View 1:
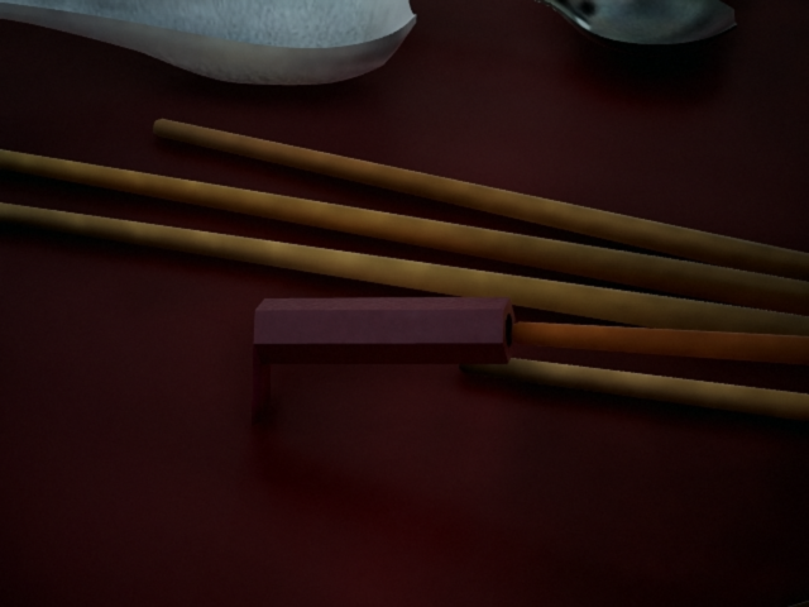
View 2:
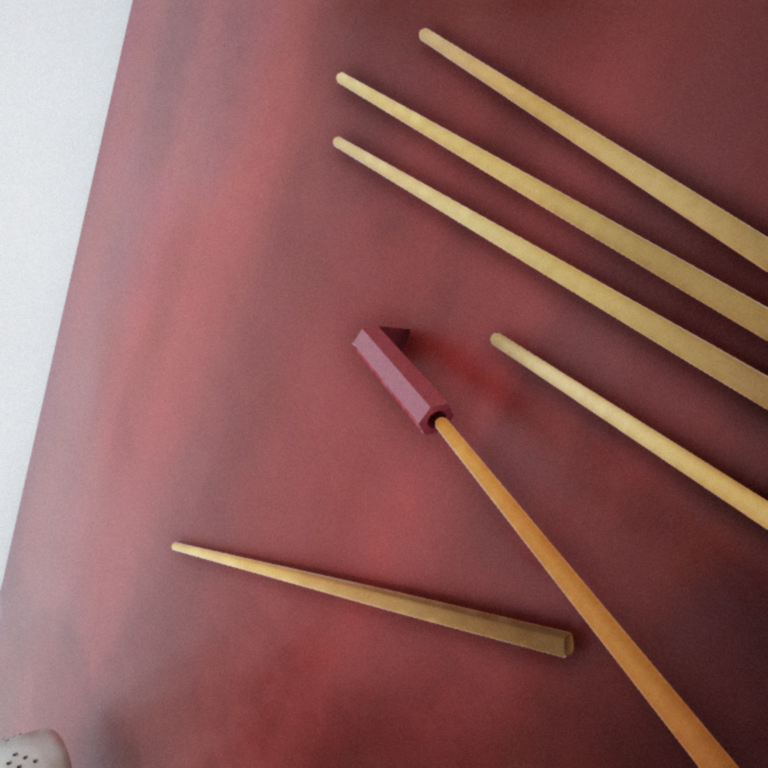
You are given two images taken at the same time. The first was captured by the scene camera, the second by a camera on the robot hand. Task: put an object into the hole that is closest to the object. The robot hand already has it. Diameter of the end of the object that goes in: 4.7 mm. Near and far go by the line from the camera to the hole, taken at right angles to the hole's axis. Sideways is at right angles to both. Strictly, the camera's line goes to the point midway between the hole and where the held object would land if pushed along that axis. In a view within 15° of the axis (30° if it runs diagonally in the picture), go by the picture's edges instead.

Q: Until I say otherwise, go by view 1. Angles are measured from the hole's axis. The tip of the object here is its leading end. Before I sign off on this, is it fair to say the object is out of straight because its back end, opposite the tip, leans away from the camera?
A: No
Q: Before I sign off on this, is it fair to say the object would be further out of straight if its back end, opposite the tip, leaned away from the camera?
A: No
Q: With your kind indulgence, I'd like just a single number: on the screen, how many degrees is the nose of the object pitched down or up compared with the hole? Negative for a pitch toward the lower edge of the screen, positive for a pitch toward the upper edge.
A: +3.5°
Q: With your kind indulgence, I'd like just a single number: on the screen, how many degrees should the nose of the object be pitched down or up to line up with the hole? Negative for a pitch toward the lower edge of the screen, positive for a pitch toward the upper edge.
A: -3.5°
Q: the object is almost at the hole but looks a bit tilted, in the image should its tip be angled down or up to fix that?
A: its tip should be angled down.
